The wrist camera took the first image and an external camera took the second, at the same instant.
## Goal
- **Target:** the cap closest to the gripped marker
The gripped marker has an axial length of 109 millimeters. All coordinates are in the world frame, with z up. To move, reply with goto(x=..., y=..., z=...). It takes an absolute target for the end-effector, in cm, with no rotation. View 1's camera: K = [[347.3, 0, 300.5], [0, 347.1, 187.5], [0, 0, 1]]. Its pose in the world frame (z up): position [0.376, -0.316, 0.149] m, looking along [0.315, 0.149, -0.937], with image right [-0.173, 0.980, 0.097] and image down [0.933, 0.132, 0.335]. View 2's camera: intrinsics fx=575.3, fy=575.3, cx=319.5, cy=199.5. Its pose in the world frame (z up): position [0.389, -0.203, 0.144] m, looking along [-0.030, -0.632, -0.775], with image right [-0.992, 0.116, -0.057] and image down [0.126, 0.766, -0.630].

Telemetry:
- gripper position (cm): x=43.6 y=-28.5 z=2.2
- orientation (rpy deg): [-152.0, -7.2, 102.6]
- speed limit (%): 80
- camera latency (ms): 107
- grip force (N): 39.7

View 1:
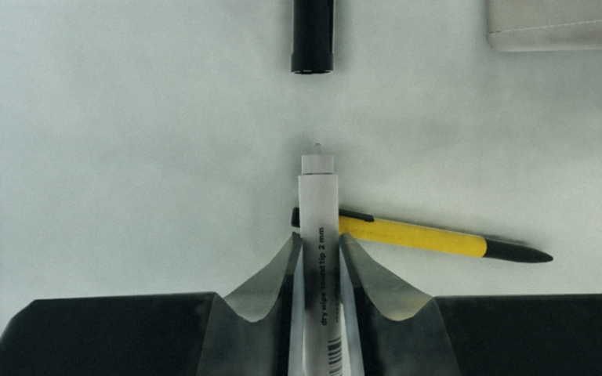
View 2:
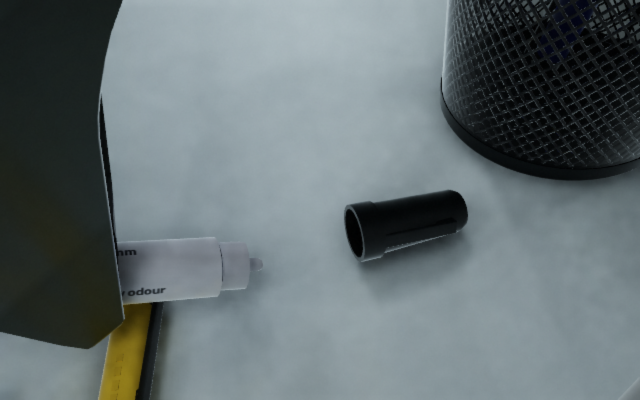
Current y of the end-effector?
-28.5 cm

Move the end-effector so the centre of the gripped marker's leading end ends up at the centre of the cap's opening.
goto(x=41.0, y=-29.2, z=2.1)
